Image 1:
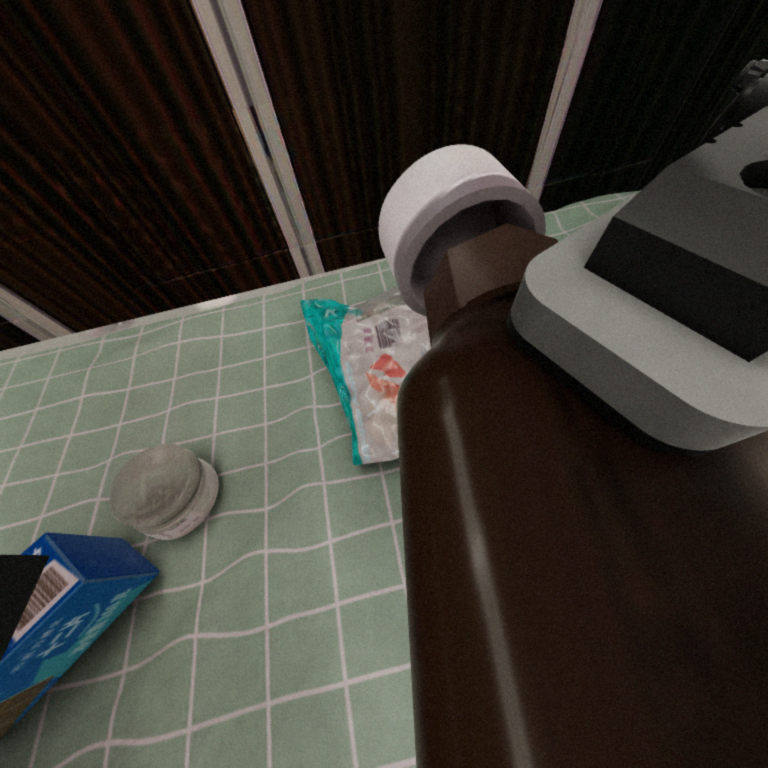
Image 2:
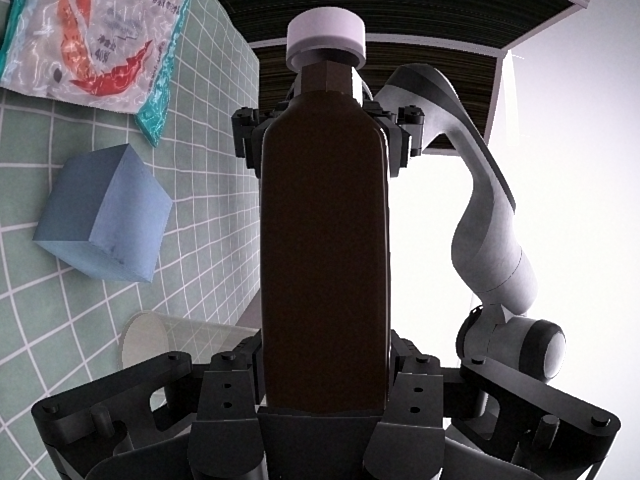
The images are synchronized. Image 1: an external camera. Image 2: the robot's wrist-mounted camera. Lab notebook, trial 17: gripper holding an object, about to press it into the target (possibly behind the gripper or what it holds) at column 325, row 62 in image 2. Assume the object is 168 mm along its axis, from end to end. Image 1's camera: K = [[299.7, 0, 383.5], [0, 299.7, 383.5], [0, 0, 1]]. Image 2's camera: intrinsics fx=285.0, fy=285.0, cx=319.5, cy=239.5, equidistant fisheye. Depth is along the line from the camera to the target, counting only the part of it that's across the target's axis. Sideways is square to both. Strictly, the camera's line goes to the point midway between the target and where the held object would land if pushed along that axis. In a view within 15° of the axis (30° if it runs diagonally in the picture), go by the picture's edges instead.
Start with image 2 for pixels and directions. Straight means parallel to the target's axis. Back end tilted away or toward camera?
toward
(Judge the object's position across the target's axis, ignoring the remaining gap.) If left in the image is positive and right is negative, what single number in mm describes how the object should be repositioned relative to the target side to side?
+1 mm
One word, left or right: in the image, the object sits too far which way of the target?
right
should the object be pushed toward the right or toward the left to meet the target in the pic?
toward the left
